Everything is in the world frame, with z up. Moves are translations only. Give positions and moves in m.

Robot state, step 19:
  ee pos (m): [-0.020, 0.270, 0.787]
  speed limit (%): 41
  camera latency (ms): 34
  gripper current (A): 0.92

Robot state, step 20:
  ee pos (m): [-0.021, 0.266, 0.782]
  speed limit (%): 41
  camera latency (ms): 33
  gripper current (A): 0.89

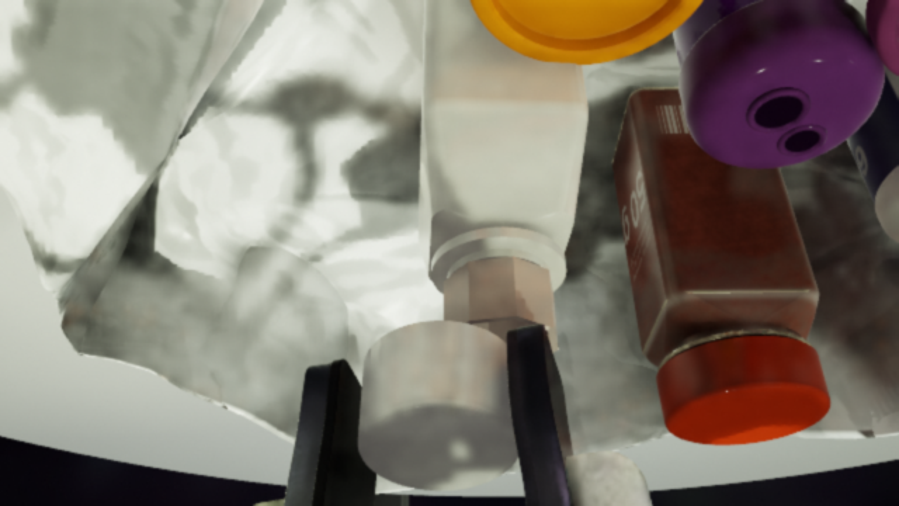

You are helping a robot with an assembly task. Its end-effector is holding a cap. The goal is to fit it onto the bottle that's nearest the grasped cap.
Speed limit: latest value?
41%
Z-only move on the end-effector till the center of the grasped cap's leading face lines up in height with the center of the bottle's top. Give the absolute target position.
[-0.021, 0.266, 0.773]
